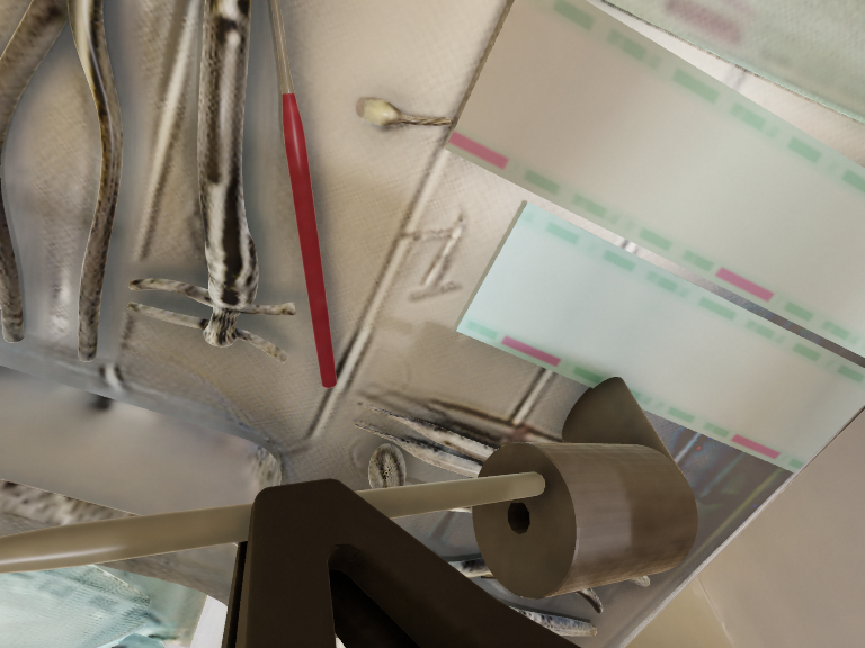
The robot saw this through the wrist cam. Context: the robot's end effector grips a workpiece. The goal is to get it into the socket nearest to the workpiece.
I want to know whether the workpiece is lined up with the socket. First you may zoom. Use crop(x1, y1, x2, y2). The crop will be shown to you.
crop(410, 380, 620, 590)
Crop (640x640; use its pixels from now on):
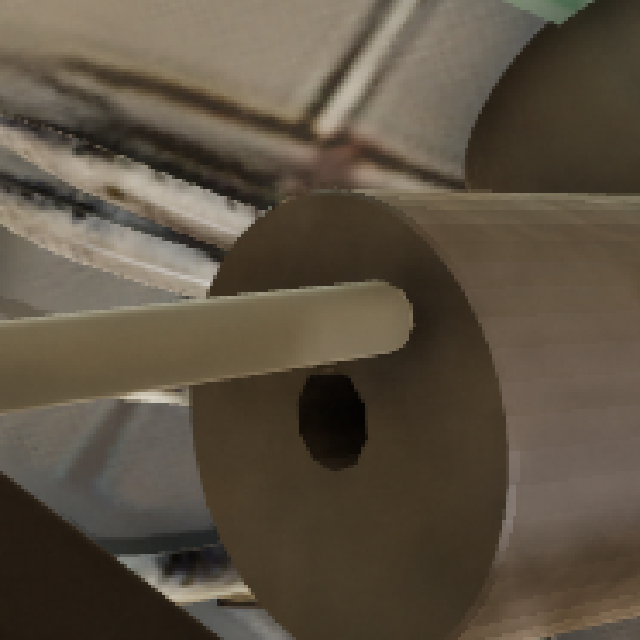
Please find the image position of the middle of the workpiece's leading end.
[390, 315]
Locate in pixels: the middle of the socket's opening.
[331, 419]
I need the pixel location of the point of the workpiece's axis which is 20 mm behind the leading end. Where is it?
[199, 340]
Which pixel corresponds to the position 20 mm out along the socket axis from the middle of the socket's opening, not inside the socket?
[136, 437]
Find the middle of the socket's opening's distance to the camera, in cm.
13.9 cm
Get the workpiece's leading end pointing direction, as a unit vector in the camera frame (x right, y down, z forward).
[0.79, 0.10, 0.61]
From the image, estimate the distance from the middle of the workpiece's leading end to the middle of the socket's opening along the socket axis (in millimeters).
2
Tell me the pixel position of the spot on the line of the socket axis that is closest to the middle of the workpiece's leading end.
[314, 421]
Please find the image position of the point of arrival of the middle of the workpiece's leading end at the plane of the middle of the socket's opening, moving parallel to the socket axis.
[407, 315]
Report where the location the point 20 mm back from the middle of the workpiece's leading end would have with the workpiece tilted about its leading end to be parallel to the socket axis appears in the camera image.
[190, 324]
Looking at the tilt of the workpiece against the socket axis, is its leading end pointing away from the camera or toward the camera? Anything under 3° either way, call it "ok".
ok
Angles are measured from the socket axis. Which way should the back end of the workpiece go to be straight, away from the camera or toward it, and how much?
Away from the camera, 2.2 degrees.
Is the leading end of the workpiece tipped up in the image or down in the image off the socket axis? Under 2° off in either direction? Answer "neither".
up
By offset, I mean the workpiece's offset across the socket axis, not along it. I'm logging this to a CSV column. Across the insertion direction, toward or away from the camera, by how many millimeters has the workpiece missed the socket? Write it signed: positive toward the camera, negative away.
10
